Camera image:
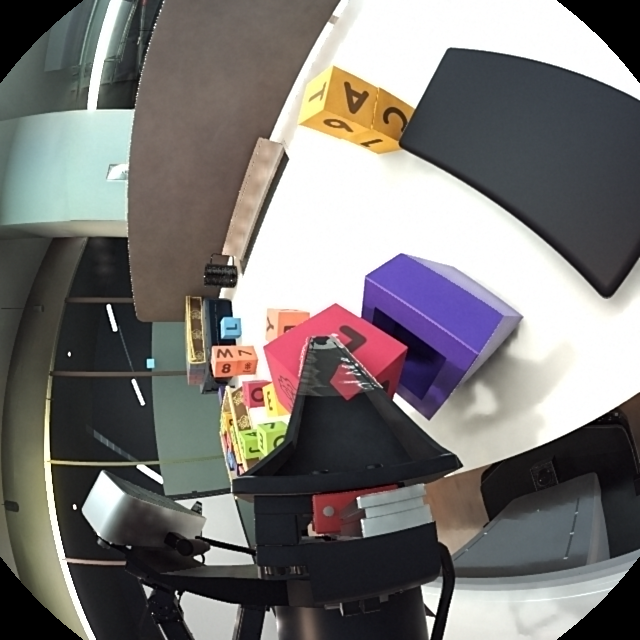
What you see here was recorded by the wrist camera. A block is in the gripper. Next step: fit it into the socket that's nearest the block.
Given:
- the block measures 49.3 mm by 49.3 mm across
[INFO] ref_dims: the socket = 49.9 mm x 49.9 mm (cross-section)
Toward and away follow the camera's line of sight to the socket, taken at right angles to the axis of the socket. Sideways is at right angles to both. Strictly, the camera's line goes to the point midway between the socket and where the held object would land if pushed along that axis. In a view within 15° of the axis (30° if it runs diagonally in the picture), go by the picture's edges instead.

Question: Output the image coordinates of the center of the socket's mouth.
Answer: (400, 357)
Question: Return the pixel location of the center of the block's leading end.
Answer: (365, 354)
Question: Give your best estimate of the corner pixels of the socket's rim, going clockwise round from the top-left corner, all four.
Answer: (374, 306), (447, 358), (421, 400), (366, 355)
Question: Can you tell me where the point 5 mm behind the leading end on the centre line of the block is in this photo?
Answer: (360, 359)
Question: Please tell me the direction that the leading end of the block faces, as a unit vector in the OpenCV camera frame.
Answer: [0.74, -0.46, 0.48]
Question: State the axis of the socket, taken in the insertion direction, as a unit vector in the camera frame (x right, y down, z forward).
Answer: [0.75, -0.51, 0.42]
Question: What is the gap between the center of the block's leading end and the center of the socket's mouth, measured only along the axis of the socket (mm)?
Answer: 17.2
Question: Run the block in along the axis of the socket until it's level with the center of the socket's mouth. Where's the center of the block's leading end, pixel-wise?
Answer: (384, 338)
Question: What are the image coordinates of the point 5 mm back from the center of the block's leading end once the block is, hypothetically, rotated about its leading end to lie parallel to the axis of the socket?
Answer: (359, 359)
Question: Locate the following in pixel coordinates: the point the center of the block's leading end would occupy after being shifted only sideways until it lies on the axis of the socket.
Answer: (382, 374)
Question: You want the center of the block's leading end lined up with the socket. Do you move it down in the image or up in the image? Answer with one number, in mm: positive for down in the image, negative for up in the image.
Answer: 14.9
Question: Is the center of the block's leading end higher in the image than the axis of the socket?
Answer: Yes
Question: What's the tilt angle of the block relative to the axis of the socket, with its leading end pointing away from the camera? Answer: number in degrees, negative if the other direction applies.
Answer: 4.8
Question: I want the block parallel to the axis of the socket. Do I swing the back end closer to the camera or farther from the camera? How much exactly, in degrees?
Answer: 4.8 deg farther
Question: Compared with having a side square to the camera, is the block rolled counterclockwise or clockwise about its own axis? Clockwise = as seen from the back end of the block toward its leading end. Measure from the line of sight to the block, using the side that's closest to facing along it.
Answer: Counterclockwise
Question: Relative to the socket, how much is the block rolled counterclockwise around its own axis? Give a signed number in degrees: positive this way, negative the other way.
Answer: 5.7
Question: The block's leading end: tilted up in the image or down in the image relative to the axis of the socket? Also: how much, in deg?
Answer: 1.0 deg down
